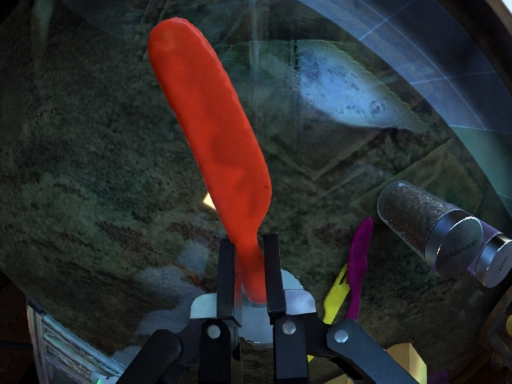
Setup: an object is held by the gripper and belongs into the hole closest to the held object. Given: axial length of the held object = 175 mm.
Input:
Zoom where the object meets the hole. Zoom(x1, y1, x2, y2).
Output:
zoom(210, 240, 310, 340)
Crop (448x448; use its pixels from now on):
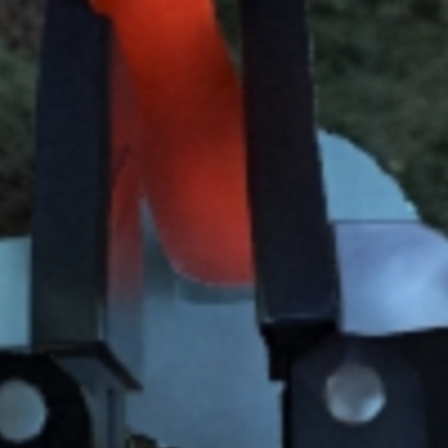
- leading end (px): (241, 280)
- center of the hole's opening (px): (242, 281)
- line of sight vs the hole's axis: 17°
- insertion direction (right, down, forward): [0.14, 0.66, 0.74]
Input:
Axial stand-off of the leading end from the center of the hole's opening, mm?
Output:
Hard to tell from this far: about 0 to 12 mm. A closer look would help.
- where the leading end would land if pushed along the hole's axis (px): (244, 287)
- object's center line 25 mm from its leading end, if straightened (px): (222, 233)
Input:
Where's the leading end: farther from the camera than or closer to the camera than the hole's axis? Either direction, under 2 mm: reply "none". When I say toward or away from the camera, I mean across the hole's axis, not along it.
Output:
none
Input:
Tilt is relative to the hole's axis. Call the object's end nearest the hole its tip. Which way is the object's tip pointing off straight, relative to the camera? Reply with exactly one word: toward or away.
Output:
toward
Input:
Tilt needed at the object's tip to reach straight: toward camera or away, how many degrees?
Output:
Away, 2°
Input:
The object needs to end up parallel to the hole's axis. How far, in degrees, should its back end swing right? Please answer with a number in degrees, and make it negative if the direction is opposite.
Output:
-1
